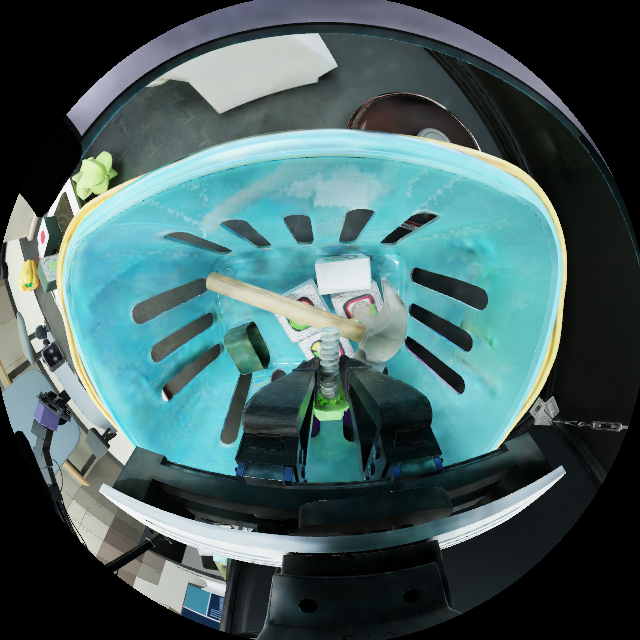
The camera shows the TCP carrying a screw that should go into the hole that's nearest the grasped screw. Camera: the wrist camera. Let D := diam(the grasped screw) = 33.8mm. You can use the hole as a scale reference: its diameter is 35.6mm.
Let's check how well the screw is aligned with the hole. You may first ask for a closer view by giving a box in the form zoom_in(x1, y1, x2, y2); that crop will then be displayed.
zoom_in(190, 260, 420, 490)
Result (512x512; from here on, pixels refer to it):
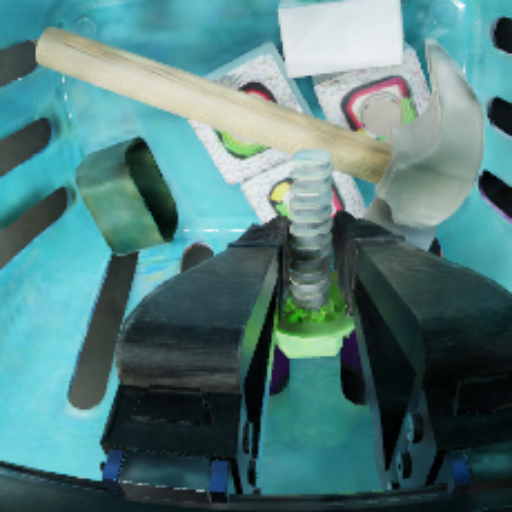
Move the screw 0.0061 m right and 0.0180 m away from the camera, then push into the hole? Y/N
No. Tilt the screw's rear end 2° toward the camera, pivoting on its leading end. Then make that move, and guide it straight in.
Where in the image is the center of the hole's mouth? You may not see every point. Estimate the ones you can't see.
[325, 395]
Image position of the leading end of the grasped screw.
[309, 331]
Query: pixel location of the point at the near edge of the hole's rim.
[324, 430]
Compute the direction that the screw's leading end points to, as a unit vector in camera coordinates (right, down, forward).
[0.01, 0.95, 0.32]
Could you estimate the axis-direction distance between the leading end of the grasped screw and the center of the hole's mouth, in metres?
0.0544 m
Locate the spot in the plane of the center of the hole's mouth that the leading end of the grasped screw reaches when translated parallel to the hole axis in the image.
[308, 430]
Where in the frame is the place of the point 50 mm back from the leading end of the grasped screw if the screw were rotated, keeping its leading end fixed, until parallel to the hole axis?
[309, 189]
